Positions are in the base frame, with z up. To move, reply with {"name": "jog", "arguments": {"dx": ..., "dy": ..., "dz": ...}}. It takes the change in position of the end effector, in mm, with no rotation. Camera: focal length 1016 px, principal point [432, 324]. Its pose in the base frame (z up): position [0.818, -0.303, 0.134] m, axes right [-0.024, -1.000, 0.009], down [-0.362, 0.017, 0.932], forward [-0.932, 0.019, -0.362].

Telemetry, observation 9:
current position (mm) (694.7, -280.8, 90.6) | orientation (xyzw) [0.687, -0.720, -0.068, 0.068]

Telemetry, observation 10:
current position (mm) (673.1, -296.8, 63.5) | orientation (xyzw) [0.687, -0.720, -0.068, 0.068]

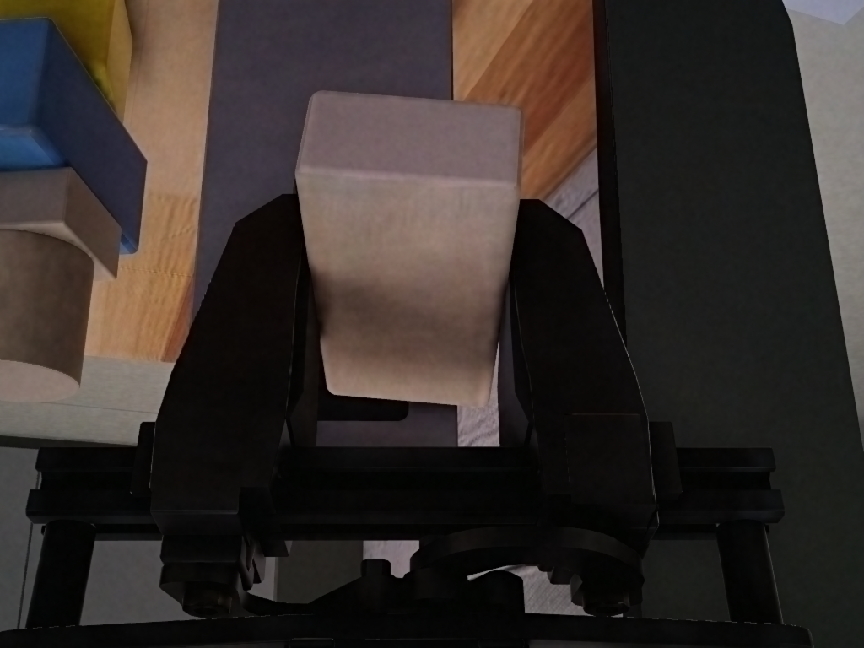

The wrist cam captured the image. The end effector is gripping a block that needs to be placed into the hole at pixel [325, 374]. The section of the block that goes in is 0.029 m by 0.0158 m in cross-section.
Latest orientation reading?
[0.687, -0.720, -0.068, 0.068]

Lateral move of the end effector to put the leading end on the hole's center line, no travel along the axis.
{"name": "jog", "arguments": {"dx": 0.7, "dy": 15.7, "dz": 0.9}}
